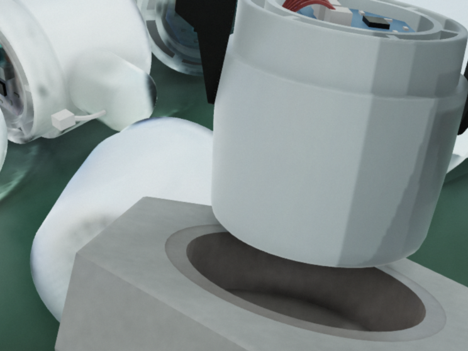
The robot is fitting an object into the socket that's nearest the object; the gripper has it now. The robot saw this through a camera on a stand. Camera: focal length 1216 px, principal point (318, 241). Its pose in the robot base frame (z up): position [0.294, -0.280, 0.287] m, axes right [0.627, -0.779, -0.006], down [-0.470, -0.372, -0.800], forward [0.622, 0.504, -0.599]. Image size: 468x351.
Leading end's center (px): (316, 229)
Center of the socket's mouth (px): (307, 278)
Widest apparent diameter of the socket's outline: 249 px
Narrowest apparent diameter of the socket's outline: 76 px
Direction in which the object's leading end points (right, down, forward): [-0.16, 0.92, 0.36]
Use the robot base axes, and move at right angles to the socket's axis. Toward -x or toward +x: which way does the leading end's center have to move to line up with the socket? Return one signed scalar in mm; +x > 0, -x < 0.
-17
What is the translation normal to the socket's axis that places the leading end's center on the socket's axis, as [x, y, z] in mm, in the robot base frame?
[-17.2, -13.1, 8.2]
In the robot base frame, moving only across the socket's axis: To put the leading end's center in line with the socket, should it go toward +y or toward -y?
-y
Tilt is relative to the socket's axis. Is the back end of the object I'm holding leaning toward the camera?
Yes.
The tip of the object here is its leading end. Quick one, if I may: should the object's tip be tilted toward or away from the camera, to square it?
Toward
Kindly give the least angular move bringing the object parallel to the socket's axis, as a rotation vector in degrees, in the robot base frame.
[2, 7, -1]
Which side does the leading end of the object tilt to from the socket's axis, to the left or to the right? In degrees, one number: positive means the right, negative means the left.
6
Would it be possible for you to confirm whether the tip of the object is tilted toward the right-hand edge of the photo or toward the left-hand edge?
It is tilted toward the right-hand edge.
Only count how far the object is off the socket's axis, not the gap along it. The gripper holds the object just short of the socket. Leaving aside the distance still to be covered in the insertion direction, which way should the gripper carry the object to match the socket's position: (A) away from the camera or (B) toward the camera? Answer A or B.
B
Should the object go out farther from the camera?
No
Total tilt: 8 degrees
